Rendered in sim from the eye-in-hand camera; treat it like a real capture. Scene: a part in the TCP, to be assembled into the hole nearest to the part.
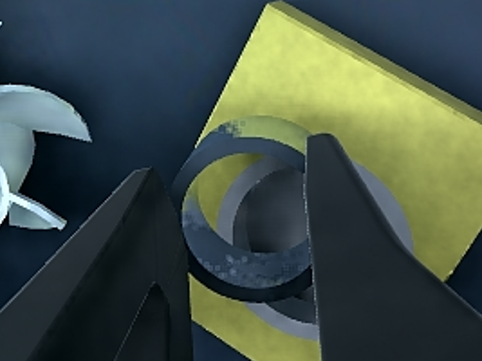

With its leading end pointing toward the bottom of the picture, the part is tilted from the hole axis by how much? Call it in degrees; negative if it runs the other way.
-2
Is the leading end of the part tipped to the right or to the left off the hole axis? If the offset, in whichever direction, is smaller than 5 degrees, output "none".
Left
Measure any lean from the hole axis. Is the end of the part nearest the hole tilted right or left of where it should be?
left
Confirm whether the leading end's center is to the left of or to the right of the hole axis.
Left
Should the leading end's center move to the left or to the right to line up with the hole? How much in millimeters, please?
Right, 6.5 mm
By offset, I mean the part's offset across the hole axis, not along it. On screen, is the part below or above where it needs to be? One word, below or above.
above
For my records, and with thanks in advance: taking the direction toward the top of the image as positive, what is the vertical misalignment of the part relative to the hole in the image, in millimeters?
+9.1 mm
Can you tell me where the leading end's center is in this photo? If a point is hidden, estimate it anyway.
[261, 192]
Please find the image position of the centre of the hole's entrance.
[310, 246]
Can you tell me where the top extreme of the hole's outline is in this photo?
[312, 166]
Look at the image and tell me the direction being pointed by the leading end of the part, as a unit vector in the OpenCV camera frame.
[0.15, -0.22, 0.96]
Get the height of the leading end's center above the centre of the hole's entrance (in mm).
4.3 mm
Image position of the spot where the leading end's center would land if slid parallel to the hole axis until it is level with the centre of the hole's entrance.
[270, 184]
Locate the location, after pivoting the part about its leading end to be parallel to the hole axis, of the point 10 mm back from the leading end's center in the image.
[239, 215]
